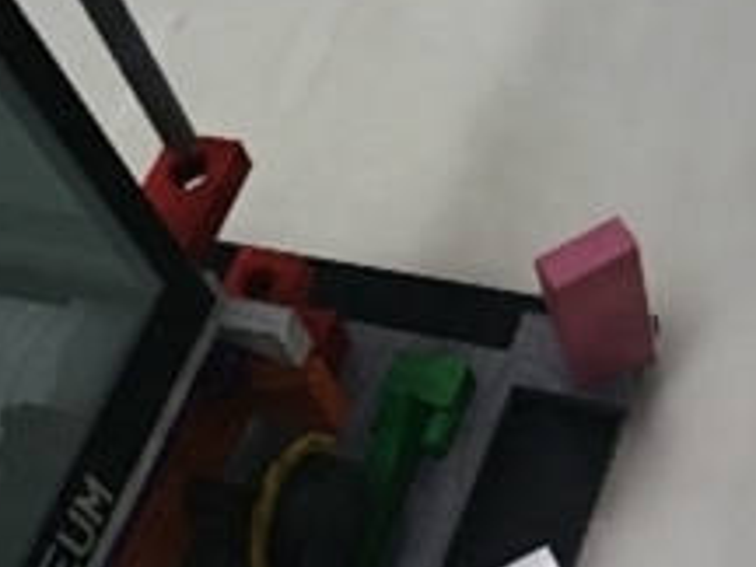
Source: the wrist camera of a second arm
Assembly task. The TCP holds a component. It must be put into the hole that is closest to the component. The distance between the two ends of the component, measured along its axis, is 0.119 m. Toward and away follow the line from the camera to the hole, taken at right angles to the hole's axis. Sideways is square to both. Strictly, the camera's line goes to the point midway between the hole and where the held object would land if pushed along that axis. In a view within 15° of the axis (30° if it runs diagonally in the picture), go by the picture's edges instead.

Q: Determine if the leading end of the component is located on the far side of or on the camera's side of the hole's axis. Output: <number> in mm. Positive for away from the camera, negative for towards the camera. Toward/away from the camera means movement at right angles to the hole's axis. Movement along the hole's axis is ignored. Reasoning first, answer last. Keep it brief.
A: Lower end at [188, 155], hole at [186, 170]
Gap along the axis ≈ 2.9 mm
Pushed straight in, it lands at [193, 163]
Its miss has a component of 2.5 px away from the camera
Scale that way ≈ 2.92 px/mm
Offset = 2.5 / 2.92 = 0.9 mm
Final answer: 0.9
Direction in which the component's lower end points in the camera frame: [0.22, 0.47, 0.86]
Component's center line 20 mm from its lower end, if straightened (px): [152, 94]
